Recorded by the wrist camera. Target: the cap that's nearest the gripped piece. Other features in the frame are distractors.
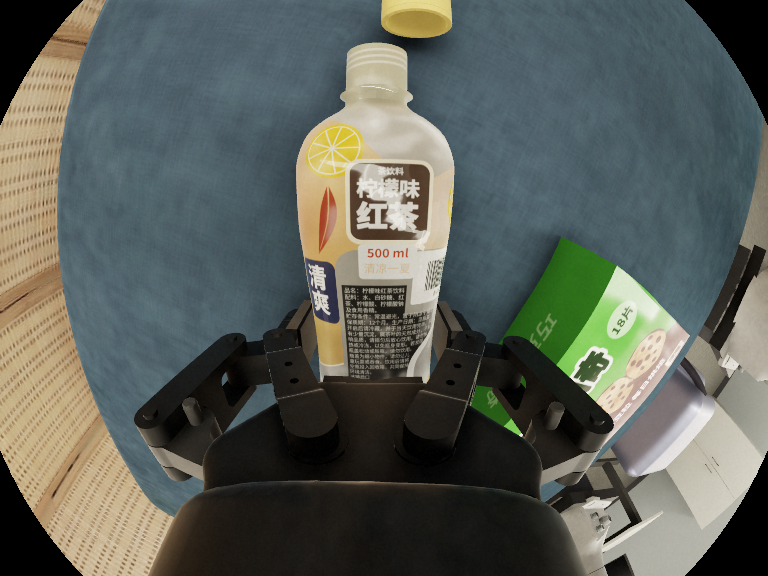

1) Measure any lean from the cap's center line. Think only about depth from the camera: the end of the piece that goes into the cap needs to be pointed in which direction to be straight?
Toward the camera

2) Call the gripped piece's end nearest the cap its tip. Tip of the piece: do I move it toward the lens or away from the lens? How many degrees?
Toward the lens, 4°

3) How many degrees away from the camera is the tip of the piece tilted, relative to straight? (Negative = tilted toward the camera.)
4°

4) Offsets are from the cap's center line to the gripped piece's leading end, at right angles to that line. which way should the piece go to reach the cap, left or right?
right

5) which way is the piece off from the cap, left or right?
left

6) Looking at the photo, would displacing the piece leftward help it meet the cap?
No
